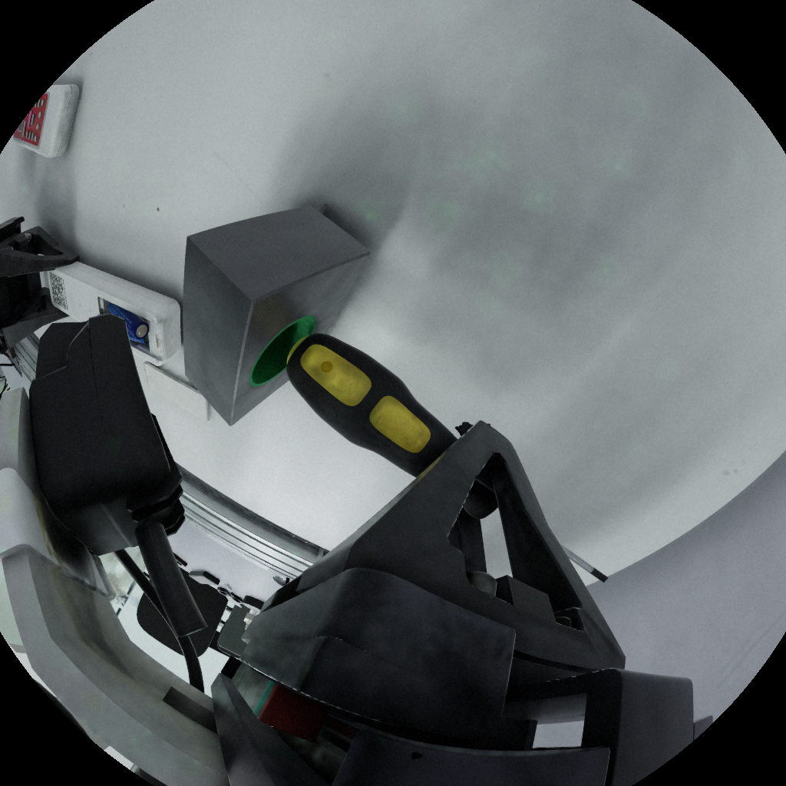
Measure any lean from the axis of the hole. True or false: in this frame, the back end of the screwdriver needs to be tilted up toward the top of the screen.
False
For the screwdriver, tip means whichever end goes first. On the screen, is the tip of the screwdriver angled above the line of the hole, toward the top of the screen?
No
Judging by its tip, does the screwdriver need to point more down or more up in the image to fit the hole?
up
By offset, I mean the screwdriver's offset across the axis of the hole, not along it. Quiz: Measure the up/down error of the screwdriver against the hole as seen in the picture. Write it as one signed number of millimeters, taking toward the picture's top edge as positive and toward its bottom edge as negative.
+3.6 mm
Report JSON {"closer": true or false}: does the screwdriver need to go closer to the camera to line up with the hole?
{"closer": true}
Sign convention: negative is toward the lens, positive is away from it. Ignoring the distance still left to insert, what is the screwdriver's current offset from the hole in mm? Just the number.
4.9
